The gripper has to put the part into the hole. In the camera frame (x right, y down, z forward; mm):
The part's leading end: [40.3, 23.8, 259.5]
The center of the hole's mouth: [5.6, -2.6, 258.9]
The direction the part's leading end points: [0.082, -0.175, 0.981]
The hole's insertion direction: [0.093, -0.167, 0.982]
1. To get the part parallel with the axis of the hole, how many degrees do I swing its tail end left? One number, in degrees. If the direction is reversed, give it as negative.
0.6
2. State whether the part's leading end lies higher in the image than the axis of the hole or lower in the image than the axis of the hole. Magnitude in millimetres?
26.1 mm lower
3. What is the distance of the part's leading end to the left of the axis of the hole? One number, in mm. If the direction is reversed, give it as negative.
-34.9
